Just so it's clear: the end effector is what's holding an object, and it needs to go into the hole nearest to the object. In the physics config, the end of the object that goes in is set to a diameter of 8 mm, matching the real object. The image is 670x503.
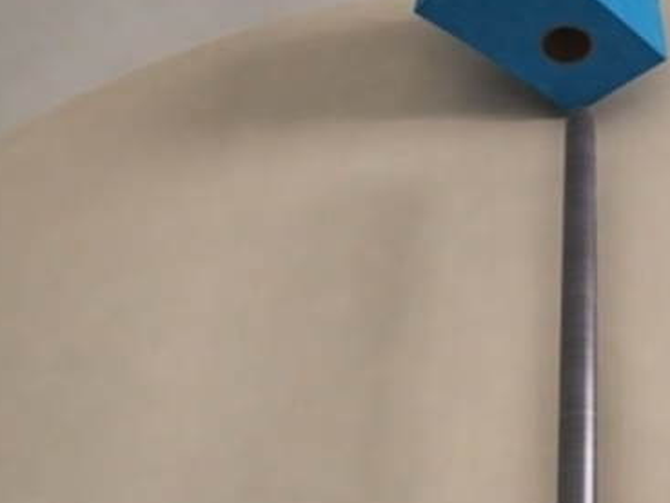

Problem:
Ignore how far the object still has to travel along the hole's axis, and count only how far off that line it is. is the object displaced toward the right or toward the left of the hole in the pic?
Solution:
toward the right
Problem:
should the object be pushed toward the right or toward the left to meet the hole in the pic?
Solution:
toward the left
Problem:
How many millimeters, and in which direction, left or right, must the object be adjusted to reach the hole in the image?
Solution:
4 mm, left
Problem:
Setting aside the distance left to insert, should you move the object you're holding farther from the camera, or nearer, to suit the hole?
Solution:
Nearer
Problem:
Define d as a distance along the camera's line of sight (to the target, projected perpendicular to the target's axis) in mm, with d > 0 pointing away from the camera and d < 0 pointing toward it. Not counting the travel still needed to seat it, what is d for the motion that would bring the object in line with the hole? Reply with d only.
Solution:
-2
